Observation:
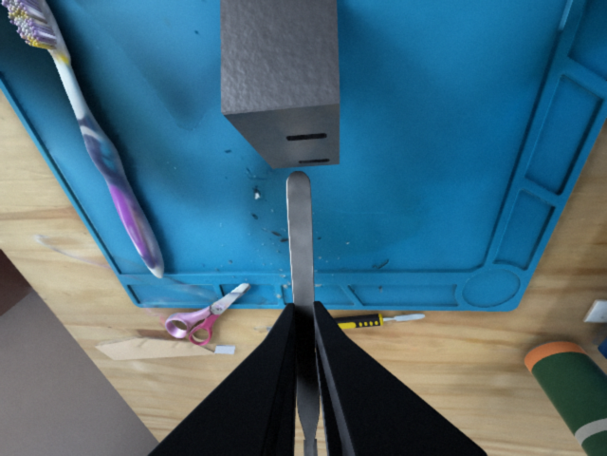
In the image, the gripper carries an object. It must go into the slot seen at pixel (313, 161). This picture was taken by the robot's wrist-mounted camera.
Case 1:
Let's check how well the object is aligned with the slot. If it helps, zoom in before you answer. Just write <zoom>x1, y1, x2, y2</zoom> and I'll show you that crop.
<zoom>230, 120, 360, 250</zoom>
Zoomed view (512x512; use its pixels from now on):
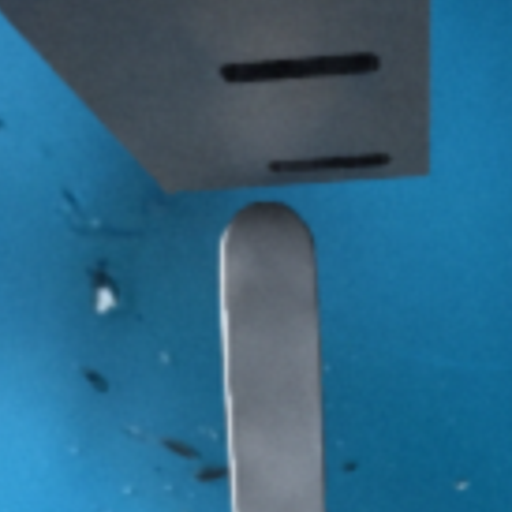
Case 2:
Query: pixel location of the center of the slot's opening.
(329, 163)
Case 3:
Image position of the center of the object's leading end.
(264, 203)
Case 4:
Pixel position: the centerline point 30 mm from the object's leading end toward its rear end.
(277, 465)
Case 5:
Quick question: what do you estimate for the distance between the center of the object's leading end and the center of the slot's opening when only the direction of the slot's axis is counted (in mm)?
2.2 mm
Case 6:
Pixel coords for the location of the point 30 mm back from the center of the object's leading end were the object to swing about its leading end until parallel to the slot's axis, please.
(271, 466)
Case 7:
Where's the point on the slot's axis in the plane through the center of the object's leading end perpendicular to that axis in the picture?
(329, 184)
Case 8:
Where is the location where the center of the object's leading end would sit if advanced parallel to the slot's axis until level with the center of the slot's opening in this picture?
(264, 183)
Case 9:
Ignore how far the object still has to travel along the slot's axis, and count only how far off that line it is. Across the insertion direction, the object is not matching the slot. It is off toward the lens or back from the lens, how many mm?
Back from the lens, 6.6 mm.
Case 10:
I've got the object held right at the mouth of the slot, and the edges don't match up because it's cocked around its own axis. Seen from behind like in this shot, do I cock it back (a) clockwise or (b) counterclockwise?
b
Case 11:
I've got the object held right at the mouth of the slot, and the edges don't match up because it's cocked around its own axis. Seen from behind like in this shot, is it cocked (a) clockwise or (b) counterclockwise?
a
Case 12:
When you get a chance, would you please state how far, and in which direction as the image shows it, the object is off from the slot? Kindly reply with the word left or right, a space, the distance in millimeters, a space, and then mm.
left 7.2 mm
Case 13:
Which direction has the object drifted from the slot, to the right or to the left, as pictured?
It has drifted to the left.
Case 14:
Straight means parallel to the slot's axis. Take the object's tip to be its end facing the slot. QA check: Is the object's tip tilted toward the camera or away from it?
The tip is tilted 3.7° away from the camera.
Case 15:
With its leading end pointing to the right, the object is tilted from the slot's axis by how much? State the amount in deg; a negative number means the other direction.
-1.4
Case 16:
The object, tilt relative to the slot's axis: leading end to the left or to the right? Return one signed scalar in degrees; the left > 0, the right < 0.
1.4
